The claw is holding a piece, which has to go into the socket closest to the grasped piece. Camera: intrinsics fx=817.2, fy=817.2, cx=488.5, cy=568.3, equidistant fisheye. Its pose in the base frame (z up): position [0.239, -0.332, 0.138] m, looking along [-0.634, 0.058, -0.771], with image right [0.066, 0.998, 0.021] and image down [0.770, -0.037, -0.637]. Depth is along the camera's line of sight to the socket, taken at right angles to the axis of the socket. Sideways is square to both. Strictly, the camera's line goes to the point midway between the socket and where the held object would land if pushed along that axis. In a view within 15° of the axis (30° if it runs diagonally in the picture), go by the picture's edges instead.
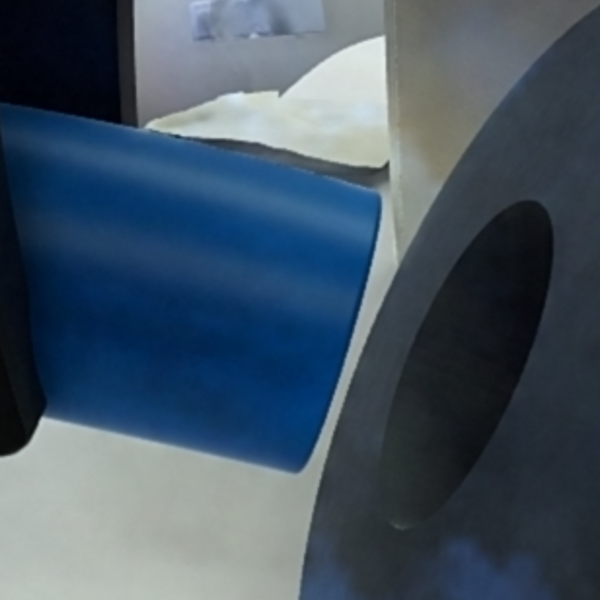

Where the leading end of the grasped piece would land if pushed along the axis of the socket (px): [436, 372]
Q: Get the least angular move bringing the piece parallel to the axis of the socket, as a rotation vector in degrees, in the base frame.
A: [-7, 0, 0]
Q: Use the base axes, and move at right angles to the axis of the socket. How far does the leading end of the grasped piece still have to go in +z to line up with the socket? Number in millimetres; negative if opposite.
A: 3.2
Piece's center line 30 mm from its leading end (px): [47, 264]
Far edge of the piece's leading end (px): [325, 326]
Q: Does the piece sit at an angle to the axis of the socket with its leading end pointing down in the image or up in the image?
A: Up
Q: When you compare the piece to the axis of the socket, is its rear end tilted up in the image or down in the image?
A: Down
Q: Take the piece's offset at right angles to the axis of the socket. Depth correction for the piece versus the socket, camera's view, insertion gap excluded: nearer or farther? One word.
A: nearer
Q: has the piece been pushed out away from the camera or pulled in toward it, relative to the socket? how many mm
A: pushed out away from the camera, 3.7 mm
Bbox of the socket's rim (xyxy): [379, 199, 553, 527]
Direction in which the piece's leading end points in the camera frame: [0.92, 0.20, 0.34]
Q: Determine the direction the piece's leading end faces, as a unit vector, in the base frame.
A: [0.00, 0.93, -0.38]
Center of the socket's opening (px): [454, 359]
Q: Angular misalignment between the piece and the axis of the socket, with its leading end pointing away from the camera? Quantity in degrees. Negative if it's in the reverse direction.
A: -4
